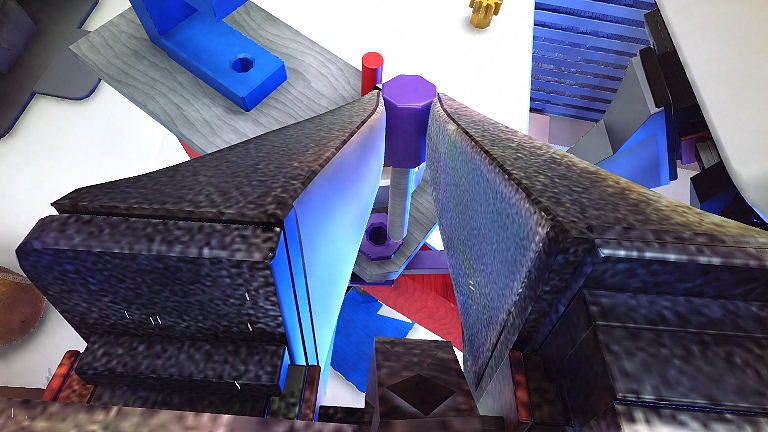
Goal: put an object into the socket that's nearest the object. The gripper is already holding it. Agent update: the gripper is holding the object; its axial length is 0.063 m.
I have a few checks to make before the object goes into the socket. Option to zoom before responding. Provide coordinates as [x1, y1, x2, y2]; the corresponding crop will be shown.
[320, 180, 450, 310]
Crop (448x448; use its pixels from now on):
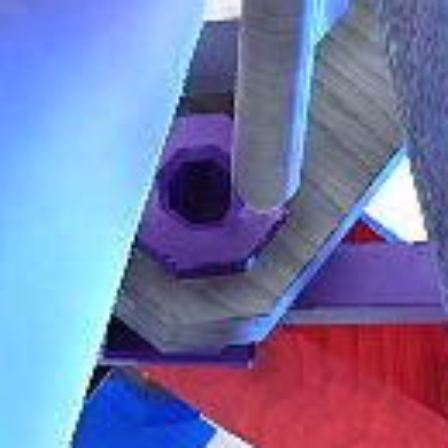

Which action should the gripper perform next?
Tilt the object's top 4 deg to the right and 13 deg nearer to the camera, pivoting on its bottom. Shift the object 0.0066 m to the left and 0.0028 m further from the camera. Then push it straight in.

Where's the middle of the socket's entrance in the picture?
(202, 187)

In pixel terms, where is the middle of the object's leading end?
(263, 198)

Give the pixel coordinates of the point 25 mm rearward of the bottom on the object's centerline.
(277, 39)

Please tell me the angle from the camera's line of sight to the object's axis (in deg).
36 deg

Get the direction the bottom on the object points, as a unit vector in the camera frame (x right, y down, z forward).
[-0.03, 0.62, 0.78]

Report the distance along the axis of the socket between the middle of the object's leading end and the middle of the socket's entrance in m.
0.0069 m

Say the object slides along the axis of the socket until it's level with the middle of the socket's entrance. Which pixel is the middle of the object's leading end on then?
(257, 222)

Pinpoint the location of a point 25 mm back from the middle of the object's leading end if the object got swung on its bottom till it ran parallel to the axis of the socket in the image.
(287, 93)
